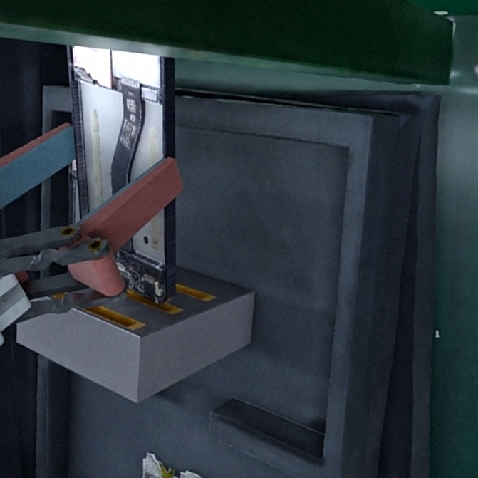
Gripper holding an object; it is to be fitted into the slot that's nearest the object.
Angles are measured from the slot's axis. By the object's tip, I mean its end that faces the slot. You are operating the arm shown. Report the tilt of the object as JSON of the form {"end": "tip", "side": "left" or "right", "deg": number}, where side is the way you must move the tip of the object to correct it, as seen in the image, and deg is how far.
{"end": "tip", "side": "left", "deg": 4}
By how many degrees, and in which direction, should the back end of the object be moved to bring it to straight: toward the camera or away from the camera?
12°, away from the camera
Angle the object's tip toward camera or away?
toward
